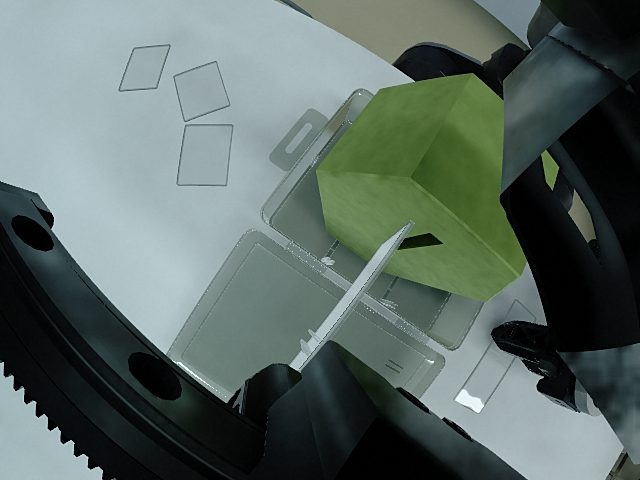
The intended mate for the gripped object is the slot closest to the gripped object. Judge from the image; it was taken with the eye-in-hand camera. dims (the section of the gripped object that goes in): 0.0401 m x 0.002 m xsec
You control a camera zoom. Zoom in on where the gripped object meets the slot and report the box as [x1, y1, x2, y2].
[210, 160, 470, 420]
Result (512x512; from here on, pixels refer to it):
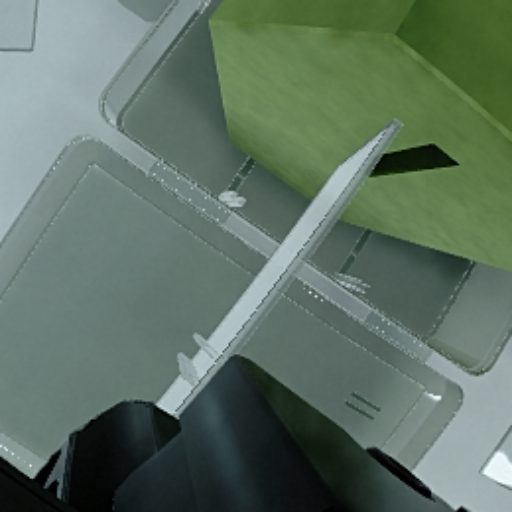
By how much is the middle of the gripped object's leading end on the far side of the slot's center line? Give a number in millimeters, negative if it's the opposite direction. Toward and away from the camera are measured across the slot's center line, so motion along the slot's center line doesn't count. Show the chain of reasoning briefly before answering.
Leading end at x=365, y=148, slot at x=396, y=163
Gap along the axis ≈ 3.3 mm
Pushed straight in, it lands at x=372, y=136
Its miss has a component of 10.2 px nearer to the camera
Scale that way ≈ 1.43 px/mm
Offset = 10.2 / 1.43 = 7.1 mm
Answer: -7.1
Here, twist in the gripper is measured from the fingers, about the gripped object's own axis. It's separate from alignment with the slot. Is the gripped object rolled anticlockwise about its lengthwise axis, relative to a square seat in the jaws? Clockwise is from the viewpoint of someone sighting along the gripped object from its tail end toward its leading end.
yes
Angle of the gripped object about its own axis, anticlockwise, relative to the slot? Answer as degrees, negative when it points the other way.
+8
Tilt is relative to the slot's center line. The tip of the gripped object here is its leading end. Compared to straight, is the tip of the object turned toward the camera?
No
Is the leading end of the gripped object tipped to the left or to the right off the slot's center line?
right
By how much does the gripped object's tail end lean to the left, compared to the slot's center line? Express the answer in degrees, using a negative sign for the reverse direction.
+3
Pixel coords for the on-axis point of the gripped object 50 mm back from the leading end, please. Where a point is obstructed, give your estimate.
x=219, y=344
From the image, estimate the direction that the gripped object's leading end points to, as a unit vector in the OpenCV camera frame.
[0.61, -0.76, 0.23]
